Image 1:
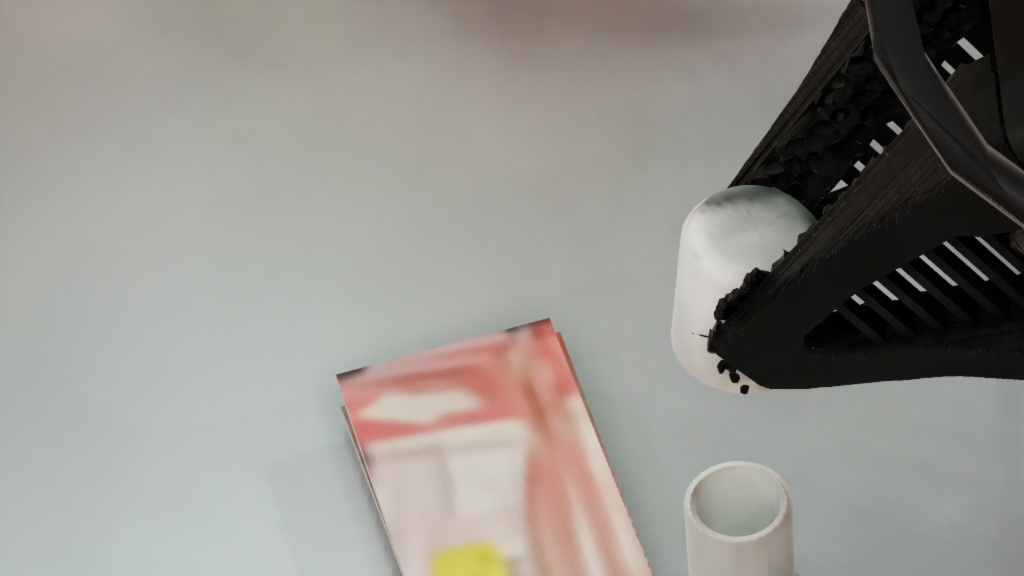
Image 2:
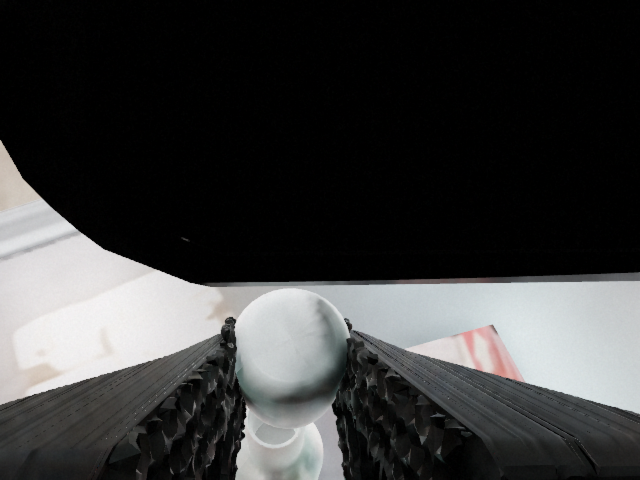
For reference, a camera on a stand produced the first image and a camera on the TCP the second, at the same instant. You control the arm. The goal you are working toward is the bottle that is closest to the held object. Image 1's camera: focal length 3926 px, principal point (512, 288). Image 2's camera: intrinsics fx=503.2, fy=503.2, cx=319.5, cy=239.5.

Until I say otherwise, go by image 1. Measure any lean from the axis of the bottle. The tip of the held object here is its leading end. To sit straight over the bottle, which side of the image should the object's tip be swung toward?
Right
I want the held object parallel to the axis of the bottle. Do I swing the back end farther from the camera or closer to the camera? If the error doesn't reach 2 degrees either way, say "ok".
ok
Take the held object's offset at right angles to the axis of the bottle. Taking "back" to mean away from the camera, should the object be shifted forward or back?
forward
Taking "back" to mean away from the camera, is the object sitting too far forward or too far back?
too far back
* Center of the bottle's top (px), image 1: (738, 503)
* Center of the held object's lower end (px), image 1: (741, 339)
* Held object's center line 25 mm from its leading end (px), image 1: (753, 238)
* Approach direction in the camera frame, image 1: [0.08, 0.67, 0.74]
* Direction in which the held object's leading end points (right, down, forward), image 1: [-0.03, 0.66, 0.75]
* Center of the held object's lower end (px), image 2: (289, 376)
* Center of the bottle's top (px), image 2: (275, 418)
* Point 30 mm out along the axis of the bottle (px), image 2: (275, 382)
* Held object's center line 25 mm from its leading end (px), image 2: (291, 342)
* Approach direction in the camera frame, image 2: [-0.07, 0.59, 0.80]
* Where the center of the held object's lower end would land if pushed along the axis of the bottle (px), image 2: (286, 425)
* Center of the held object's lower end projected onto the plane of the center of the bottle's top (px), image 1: (748, 487)
